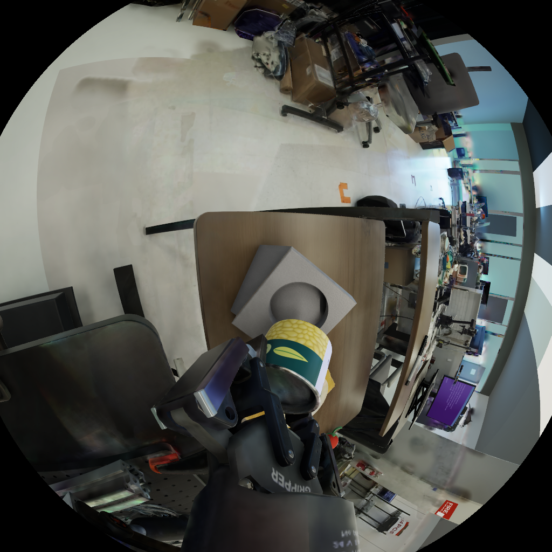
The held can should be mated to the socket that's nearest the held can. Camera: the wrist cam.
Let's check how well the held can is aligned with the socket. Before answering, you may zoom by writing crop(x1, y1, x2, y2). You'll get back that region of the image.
crop(210, 220, 380, 390)
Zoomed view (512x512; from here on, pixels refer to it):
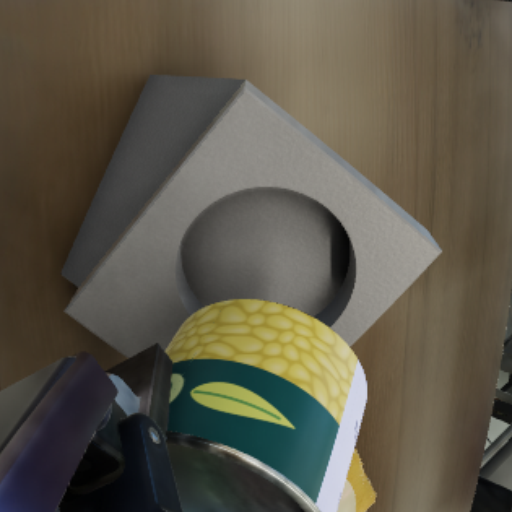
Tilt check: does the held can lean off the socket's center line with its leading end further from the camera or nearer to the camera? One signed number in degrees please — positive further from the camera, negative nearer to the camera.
-11
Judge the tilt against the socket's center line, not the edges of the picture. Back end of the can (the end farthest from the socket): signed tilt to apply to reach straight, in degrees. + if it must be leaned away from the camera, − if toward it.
-11°
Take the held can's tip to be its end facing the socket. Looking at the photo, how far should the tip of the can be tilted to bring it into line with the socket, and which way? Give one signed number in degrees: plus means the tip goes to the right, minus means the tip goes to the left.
-17°
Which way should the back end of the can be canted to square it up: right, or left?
It should be canted right.
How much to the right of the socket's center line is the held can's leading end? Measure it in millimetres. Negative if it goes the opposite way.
0
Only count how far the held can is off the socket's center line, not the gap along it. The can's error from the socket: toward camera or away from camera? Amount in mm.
Away from camera, 20 mm.
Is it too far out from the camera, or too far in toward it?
Too far out from the camera, 20 mm.
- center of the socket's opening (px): (265, 274)
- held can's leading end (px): (266, 379)
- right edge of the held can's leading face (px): (367, 397)
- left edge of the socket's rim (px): (175, 275)
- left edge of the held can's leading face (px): (173, 360)
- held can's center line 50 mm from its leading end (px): (210, 504)
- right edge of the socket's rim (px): (356, 272)
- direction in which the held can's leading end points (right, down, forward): [0.36, -0.42, 0.83]
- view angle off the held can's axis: 47 degrees
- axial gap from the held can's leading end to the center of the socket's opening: 37 mm
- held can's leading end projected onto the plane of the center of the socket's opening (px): (266, 323)
